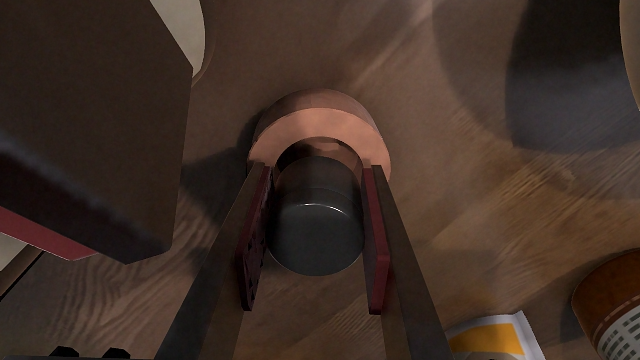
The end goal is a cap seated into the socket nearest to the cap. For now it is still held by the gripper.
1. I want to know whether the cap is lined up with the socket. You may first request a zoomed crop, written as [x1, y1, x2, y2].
[250, 100, 440, 290]
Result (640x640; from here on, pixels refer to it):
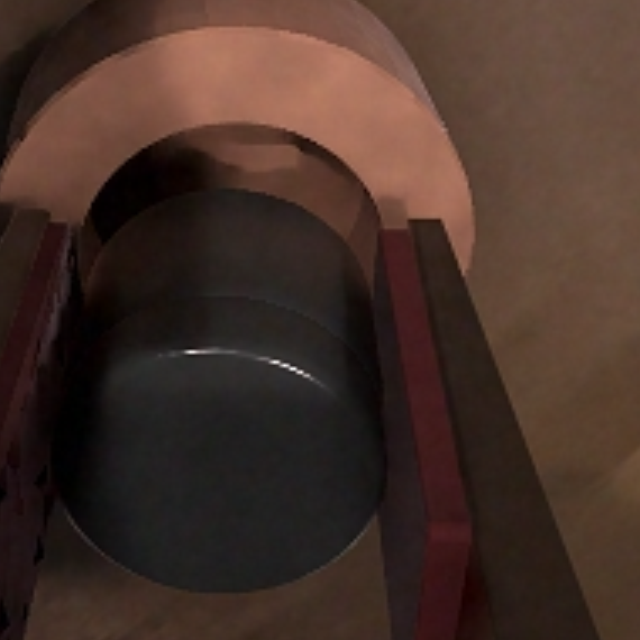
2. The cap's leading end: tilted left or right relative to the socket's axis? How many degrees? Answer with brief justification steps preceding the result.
Leading end at (228, 316)
20 mm back along its center line: (220, 434)
If it were straight, that would be at (237, 437)
The difference has a component of 16.4 px left
At about 10.67 px/mm, that's 16.4 / 10.67 = 1.5 mm
Its back end leans asin(1.5 / 20) = 4° that way, so its leading end points right
So: right, 4°
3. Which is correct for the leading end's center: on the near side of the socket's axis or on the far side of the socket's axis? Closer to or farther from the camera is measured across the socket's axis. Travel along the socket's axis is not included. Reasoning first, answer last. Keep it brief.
Leading end at (228, 316), socket at (232, 262)
Gap along the axis ≈ 4.2 mm
Pushed straight in, it lands at (226, 295)
Its miss has a component of 31.5 px to the far side
Scale that way ≈ 7.57 px/mm
Offset = 31.5 / 7.57 = 4.2 mm
So: far side
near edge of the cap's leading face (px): (216, 188)
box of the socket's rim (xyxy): [78, 123, 384, 383]
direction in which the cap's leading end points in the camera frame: [0.03, -0.52, 0.86]
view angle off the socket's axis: 32°
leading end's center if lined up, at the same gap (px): (234, 283)
